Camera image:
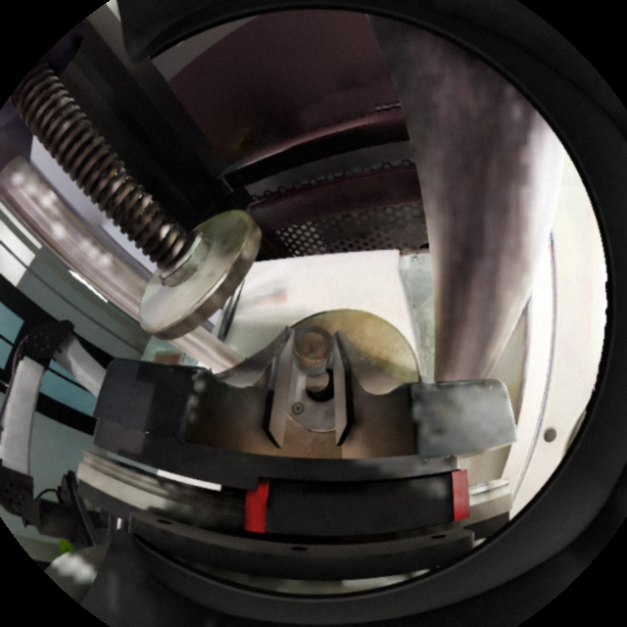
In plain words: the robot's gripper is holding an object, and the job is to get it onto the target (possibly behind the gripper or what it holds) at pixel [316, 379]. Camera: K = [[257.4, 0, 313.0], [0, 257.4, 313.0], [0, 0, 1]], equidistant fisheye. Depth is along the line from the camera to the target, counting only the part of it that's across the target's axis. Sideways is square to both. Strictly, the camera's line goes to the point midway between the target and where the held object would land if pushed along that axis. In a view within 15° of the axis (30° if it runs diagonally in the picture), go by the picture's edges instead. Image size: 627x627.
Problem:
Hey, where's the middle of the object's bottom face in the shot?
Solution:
(312, 356)

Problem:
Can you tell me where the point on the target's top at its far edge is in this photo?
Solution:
(308, 372)

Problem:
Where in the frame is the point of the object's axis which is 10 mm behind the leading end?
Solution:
(312, 349)

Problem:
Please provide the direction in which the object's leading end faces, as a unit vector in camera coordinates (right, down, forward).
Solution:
[-0.02, 0.59, 0.81]

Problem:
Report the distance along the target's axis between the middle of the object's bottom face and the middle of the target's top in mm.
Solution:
28.0 mm

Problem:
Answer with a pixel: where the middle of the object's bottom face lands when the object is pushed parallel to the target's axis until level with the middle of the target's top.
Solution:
(328, 372)

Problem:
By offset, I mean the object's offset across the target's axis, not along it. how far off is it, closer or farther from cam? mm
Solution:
closer, 3.1 mm

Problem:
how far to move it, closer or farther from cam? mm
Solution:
farther, 3.1 mm

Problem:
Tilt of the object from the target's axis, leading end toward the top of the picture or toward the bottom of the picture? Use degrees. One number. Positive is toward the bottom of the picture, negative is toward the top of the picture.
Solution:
18

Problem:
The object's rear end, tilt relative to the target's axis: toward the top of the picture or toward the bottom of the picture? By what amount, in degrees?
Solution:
18 degrees up

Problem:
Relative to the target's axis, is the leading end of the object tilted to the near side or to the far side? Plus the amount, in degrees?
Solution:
17 degrees to the far side

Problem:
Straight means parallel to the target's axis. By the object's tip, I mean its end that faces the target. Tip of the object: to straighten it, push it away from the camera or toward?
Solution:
Toward
